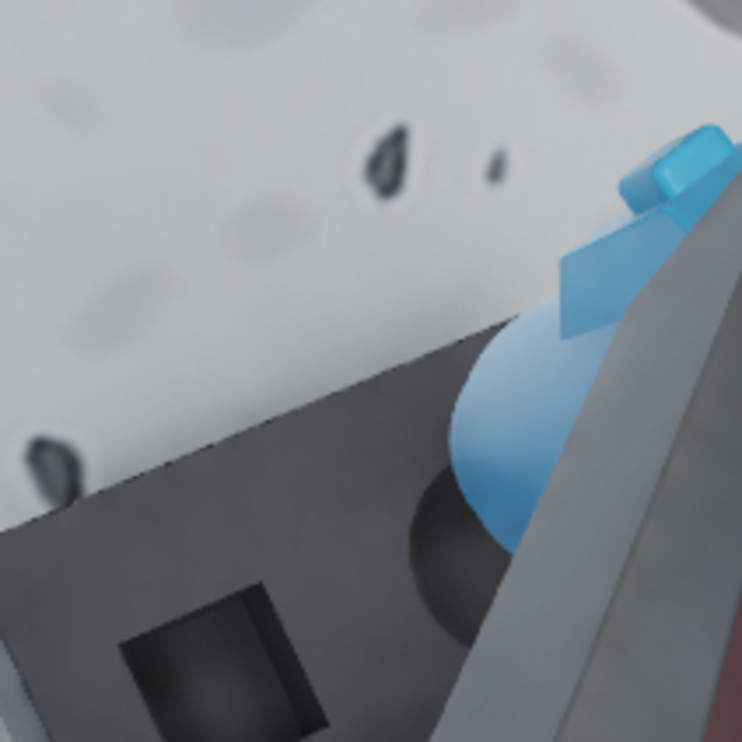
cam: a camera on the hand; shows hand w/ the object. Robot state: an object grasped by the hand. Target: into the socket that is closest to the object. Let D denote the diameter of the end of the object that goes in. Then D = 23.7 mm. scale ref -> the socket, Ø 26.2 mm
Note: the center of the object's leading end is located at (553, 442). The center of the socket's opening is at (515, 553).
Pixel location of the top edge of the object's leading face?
(558, 334)

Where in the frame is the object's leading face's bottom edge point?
(548, 549)

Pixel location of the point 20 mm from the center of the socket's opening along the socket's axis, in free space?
(570, 516)

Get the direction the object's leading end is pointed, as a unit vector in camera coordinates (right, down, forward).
[-0.19, 0.01, 0.98]

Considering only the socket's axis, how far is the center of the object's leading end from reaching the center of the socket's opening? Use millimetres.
39.3 mm

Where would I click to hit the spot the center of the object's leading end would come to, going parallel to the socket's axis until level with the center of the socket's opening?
(445, 523)

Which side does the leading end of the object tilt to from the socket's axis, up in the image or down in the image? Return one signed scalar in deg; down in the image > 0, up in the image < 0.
-13

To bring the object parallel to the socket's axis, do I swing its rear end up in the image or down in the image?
up

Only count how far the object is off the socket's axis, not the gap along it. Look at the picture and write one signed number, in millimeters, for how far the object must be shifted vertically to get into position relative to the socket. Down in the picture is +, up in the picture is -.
+3.1 mm

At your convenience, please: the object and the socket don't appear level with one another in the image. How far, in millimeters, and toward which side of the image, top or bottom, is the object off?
Toward the top, 3.1 mm

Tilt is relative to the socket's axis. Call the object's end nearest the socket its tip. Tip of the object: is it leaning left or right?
Right.

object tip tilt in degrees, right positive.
6
